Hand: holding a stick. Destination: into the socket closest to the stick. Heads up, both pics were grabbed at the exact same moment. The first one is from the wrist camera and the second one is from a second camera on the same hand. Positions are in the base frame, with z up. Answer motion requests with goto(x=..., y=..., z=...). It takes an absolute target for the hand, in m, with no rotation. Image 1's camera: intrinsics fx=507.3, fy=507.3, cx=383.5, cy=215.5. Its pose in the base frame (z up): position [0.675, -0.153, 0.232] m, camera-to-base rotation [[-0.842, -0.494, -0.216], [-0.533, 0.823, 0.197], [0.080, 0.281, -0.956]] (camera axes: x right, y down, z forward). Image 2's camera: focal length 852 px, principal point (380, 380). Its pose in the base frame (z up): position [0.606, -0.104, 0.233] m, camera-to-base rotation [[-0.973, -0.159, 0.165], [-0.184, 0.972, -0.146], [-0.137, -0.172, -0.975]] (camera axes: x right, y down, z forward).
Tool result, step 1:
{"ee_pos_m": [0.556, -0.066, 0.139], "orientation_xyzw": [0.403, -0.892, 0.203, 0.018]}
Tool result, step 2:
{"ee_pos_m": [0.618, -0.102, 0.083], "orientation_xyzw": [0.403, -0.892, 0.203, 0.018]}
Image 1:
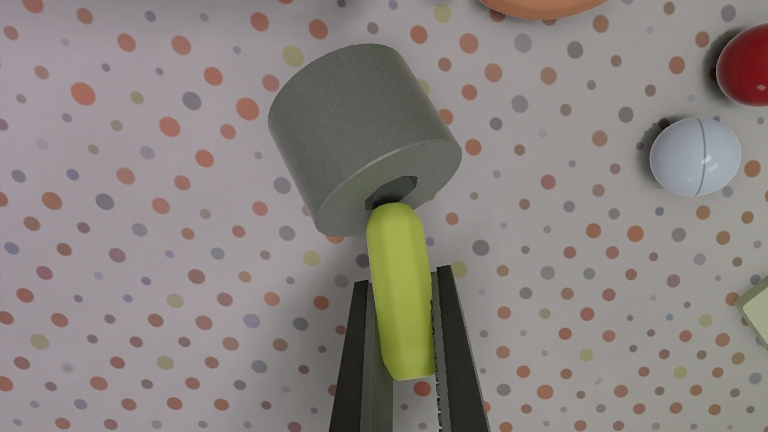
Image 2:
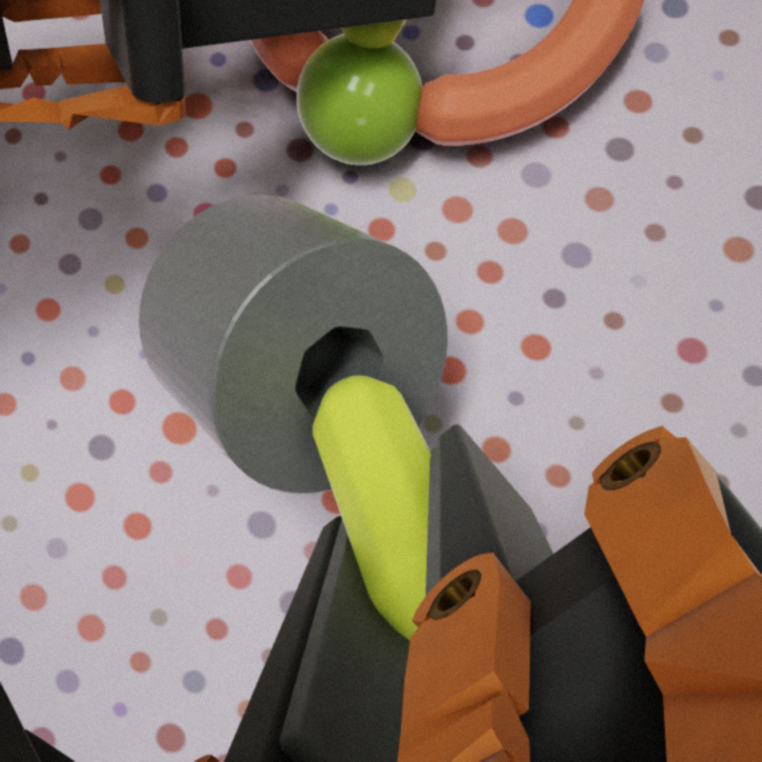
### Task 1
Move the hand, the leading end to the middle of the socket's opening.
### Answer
goto(x=0.621, y=-0.107, z=0.085)
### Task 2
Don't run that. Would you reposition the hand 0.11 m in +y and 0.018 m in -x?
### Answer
goto(x=0.600, y=0.008, z=0.083)
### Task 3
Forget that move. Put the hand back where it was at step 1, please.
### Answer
goto(x=0.556, y=-0.066, z=0.139)
